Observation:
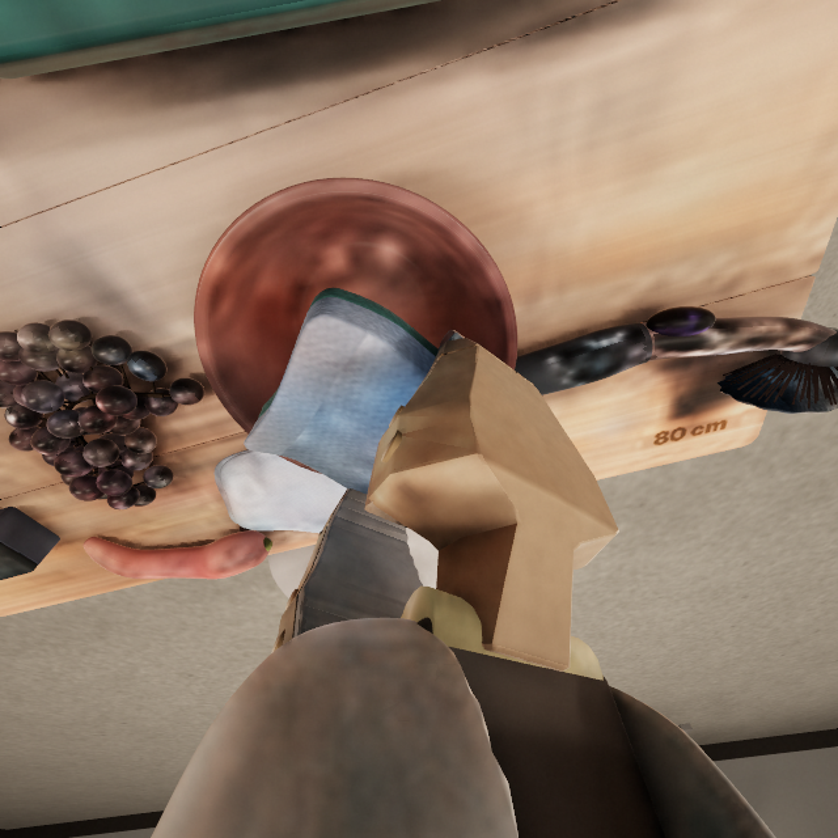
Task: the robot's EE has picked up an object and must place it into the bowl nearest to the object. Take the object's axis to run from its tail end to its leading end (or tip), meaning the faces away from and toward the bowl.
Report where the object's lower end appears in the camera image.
(413, 407)

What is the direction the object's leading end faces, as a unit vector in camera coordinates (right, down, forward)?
[-0.08, -0.61, 0.79]

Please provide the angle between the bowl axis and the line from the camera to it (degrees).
29 deg

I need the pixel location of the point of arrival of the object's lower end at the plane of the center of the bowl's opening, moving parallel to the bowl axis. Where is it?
(412, 390)

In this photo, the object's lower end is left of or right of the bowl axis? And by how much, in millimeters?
Right, 24.0 mm

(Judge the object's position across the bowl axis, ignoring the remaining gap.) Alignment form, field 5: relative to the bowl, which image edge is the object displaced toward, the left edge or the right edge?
Right edge

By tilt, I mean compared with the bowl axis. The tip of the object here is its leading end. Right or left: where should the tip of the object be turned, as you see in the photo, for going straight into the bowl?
right

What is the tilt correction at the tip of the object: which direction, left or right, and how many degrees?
Right, 2°

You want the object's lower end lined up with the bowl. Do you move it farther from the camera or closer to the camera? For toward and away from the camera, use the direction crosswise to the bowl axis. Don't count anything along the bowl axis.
Closer

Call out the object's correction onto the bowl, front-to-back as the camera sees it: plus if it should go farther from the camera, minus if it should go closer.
-10.9 mm
